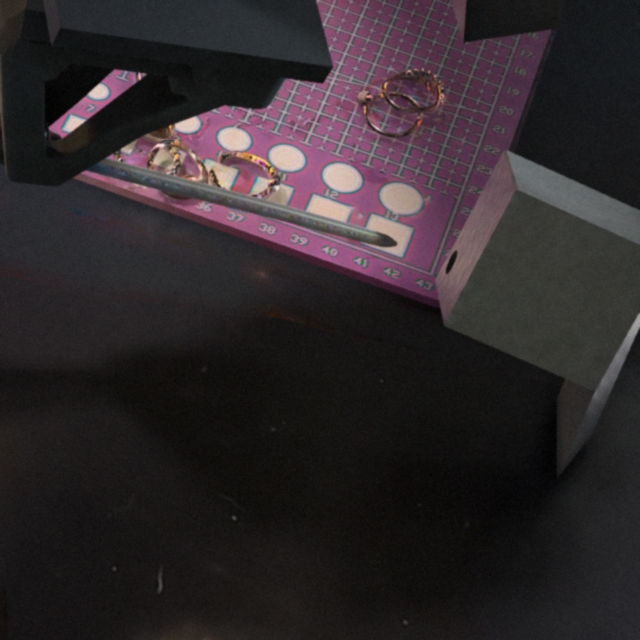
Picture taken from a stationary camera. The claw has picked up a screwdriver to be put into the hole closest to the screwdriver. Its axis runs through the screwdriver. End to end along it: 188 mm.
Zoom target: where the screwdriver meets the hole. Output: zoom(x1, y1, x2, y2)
zoom(280, 140, 510, 370)
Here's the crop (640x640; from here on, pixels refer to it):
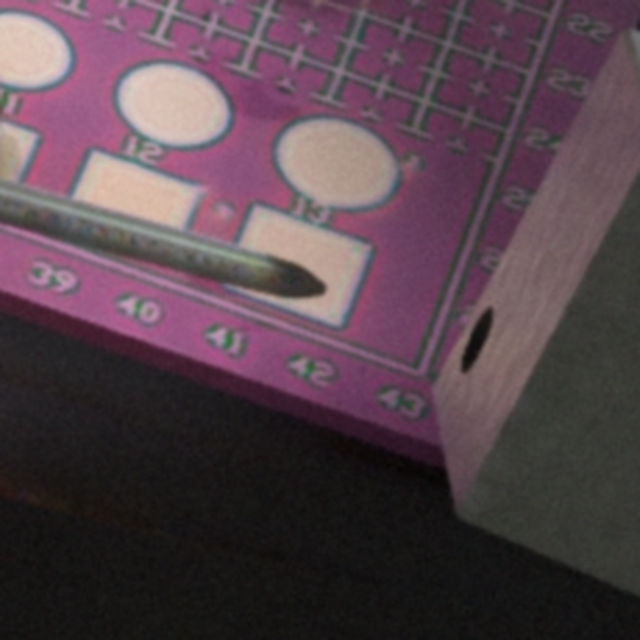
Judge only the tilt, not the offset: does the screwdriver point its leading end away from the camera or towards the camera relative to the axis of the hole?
Away
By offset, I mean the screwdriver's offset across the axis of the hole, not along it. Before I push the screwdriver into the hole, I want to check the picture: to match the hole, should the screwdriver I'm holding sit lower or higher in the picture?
higher
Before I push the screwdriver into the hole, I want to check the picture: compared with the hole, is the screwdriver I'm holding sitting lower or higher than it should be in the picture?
lower
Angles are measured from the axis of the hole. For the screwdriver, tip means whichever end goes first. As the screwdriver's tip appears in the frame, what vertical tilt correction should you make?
Tip tilted down
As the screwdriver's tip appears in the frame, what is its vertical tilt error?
Tip tilted up
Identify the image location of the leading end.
(325, 290)
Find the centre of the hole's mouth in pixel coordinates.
(477, 339)
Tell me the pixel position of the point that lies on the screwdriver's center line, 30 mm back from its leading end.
(65, 214)
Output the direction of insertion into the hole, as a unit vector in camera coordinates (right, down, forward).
[0.90, 0.39, 0.19]
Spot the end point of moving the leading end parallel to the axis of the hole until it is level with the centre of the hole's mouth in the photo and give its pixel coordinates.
(471, 354)
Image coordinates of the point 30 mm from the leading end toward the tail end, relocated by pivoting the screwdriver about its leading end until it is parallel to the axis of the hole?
(52, 170)
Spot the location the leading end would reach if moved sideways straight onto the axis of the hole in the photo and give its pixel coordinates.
(331, 275)
